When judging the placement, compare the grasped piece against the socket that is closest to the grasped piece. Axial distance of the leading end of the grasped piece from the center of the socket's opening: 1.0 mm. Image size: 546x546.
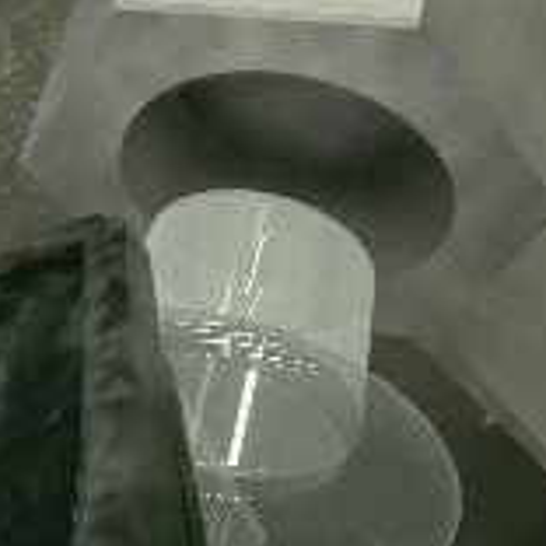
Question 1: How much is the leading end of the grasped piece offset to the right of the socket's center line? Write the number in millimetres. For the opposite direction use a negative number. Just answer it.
-0.7
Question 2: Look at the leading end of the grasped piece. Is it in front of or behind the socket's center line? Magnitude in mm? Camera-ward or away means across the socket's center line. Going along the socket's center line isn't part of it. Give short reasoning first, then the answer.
Leading end at [259, 265], socket at [285, 187]
Gap along the axis ≈ 1.0 mm
Pushed straight in, it lands at [261, 256]
Its miss has a component of 72.2 px away from the viewer
Scale that way ≈ 7.19 px/mm
Offset = 72.2 / 7.19 = 10.0 mm
Answer: 10.0 mm behind
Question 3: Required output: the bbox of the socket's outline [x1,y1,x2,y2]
[119, 70, 455, 289]
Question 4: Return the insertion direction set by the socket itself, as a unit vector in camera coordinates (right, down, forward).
[0.18, -0.72, 0.67]
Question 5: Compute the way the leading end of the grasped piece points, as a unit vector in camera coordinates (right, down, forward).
[0.19, -0.71, 0.68]
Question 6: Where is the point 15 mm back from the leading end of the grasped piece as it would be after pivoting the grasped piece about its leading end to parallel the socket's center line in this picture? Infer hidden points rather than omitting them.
[225, 416]
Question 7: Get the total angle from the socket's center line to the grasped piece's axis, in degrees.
1
